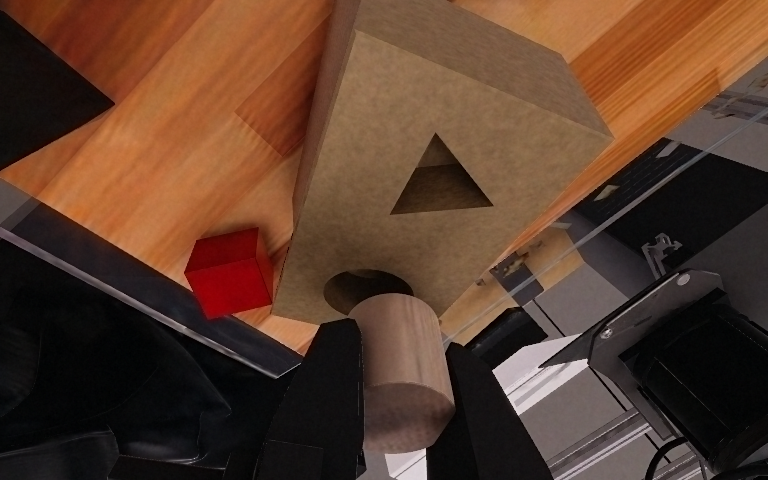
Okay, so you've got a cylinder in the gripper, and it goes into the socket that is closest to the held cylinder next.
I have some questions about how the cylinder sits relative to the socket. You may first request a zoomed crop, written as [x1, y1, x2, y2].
[190, 190, 480, 480]
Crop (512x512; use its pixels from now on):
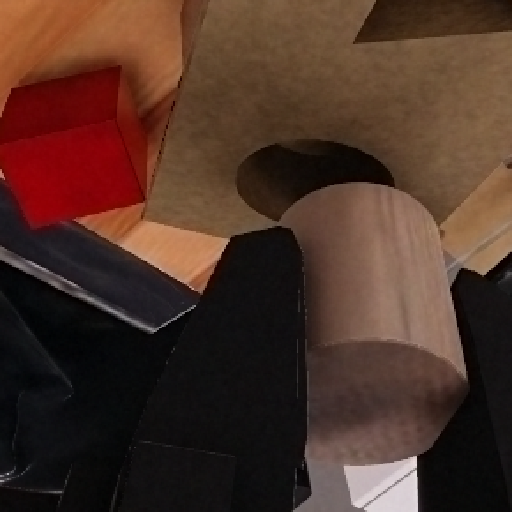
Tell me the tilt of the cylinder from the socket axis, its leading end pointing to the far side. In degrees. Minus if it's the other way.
16
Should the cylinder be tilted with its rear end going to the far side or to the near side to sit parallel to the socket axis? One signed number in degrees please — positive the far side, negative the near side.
16
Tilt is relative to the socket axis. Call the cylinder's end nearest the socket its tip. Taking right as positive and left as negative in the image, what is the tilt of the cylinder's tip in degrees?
-3°
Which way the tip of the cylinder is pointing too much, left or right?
It points too much to the left.
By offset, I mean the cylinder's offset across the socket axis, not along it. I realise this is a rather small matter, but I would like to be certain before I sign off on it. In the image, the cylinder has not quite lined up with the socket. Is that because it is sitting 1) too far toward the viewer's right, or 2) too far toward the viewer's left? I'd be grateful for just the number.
1
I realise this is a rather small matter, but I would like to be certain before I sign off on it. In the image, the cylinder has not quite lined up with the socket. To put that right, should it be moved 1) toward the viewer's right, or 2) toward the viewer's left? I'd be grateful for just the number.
2
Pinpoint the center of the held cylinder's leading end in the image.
(355, 245)
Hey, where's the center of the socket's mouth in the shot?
(315, 188)
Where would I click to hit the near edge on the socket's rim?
(316, 139)
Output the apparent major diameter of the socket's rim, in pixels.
160 px
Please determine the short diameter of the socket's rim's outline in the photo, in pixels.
89 px
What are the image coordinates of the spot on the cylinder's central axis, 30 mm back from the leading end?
(364, 408)
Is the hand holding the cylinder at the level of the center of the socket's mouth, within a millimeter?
no
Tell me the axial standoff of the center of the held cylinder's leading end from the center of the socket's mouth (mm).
11 mm
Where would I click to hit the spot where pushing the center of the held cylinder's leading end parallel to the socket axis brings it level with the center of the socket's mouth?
(358, 189)
